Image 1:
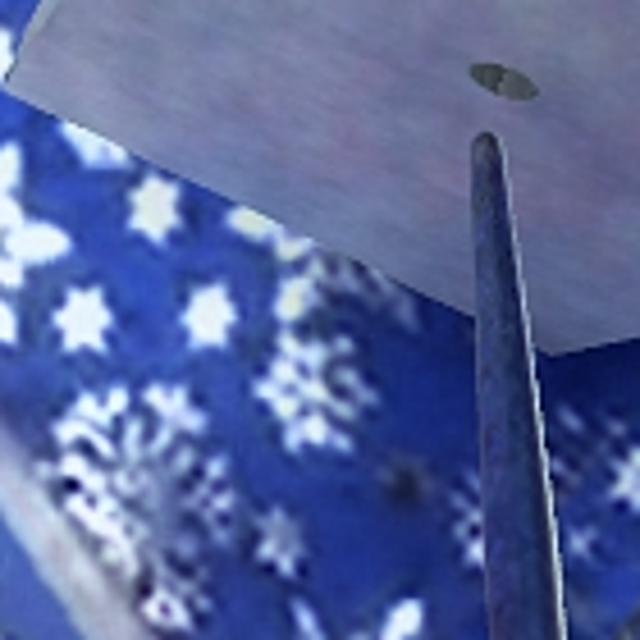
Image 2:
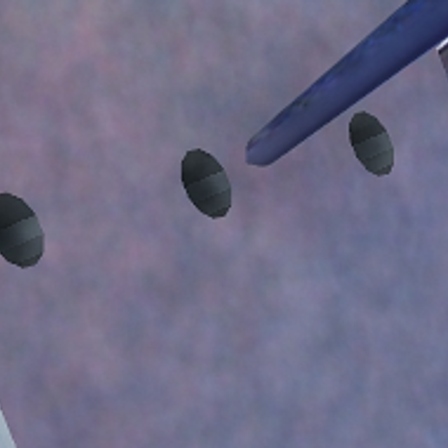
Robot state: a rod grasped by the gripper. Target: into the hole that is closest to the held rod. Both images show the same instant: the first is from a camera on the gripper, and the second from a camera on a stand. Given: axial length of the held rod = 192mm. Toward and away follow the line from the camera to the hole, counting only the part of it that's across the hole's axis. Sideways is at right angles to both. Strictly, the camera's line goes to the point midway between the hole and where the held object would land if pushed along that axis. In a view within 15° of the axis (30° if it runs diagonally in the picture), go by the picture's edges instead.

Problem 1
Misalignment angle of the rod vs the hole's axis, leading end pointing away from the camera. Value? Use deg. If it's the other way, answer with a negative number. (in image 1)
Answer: +10
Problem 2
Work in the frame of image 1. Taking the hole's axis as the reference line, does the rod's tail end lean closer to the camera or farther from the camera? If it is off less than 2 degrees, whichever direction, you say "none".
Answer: Closer
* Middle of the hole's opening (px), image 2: [206, 183]
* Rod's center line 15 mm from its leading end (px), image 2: [408, 33]
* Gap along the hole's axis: 4.0 mm
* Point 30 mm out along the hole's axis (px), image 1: [354, 480]
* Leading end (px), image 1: [484, 129]
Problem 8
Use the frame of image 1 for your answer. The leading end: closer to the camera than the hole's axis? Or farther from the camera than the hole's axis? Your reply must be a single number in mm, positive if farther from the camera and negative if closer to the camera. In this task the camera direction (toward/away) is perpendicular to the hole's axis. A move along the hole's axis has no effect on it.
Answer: -0.2
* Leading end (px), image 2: [245, 163]
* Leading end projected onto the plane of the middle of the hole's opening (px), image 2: [204, 181]
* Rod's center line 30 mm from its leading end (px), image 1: [520, 549]
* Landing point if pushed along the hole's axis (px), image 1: [503, 80]
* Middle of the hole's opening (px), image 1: [503, 81]
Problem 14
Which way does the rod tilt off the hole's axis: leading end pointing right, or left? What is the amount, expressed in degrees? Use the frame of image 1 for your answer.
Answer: Left, 22 degrees
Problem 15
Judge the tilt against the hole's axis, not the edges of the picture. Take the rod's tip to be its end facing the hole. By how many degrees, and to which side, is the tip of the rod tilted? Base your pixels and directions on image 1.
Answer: 22° to the left
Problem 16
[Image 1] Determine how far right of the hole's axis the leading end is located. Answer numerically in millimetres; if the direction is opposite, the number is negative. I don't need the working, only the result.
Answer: -0.1
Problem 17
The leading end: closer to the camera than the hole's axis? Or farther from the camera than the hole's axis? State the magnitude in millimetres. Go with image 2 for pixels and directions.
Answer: Closer, 0.1 mm
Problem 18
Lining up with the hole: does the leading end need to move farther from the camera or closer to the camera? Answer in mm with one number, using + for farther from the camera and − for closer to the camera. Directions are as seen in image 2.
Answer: +0.1
